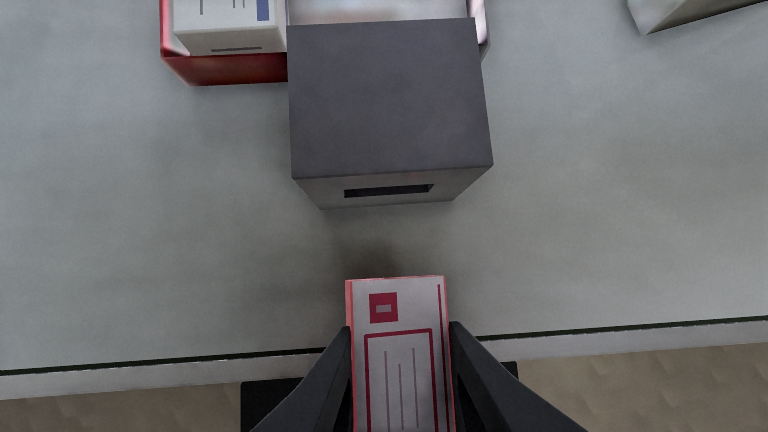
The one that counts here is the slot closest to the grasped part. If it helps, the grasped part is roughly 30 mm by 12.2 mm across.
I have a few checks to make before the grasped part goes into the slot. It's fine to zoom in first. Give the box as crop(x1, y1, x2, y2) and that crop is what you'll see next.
crop(140, 12, 560, 432)
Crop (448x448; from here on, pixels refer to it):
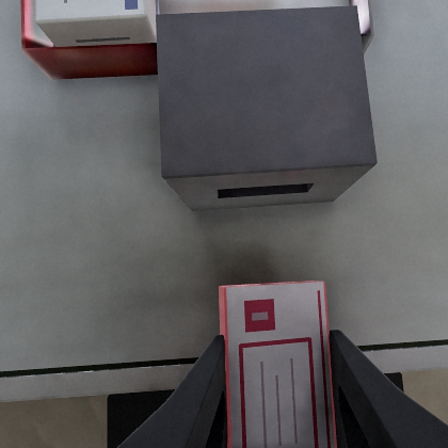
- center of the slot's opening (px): (264, 191)
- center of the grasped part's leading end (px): (270, 283)
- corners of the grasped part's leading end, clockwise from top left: (218, 285), (310, 280), (325, 281), (223, 287)
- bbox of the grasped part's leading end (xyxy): [218, 280, 325, 287]
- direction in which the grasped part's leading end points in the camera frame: [-0.05, -0.99, 0.14]
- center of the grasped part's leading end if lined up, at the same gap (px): (271, 283)
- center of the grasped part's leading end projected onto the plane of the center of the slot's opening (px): (263, 186)
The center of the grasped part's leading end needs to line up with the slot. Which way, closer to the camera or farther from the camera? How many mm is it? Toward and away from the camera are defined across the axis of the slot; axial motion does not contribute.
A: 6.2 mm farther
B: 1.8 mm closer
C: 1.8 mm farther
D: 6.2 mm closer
A
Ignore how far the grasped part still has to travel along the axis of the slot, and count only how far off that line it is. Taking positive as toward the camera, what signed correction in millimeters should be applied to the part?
-6.2 mm
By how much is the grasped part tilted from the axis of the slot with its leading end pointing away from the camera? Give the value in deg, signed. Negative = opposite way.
-1
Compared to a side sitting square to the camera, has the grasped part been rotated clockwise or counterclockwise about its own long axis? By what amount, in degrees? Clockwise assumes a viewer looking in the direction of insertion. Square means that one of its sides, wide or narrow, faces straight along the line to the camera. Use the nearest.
clockwise, 15°
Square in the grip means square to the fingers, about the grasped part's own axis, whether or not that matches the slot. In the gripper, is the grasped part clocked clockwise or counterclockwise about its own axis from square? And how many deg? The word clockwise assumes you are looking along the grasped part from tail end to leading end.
clockwise, 15°
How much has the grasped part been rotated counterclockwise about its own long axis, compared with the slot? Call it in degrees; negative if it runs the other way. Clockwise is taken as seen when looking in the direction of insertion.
-11
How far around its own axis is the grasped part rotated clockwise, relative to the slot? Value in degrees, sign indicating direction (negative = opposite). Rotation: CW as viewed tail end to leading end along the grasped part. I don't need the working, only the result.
11
